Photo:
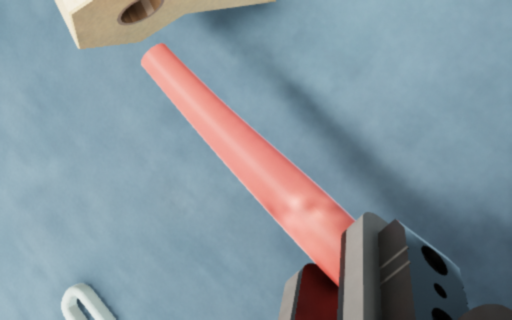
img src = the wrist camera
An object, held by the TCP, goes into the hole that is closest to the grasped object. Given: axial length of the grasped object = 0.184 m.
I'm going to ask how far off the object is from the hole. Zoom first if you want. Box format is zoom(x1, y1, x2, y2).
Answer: zoom(70, 0, 310, 240)
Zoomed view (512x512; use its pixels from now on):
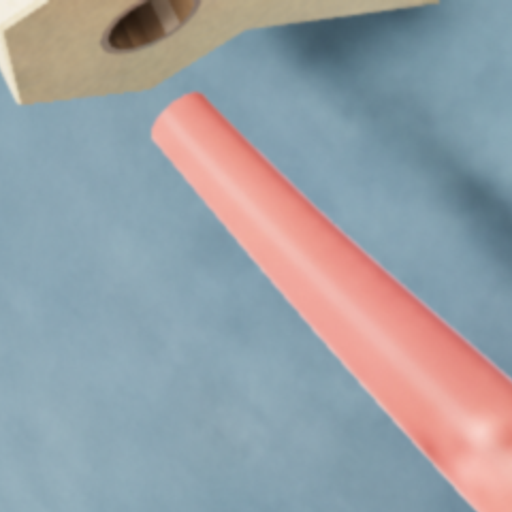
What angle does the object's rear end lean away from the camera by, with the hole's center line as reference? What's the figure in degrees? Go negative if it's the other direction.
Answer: -7
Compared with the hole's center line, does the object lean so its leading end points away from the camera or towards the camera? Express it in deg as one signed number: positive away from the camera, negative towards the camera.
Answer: 7
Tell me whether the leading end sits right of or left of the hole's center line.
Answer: left
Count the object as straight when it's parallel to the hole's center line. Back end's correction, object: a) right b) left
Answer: b
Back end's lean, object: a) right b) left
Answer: a
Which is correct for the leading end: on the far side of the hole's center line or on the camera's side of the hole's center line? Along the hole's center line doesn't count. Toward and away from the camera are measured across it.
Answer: far side
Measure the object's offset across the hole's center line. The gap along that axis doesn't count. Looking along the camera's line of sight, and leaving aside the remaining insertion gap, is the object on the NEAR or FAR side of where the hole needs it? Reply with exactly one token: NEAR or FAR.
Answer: FAR
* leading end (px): [177, 117]
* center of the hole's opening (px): [151, 21]
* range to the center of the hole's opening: 13.7 cm
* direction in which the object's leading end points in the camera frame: [-0.67, -0.72, 0.17]
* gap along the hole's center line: 10.4 mm
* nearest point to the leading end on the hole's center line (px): [190, 100]
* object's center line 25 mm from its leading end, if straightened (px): [271, 305]
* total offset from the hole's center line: 3.9 mm
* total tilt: 17°
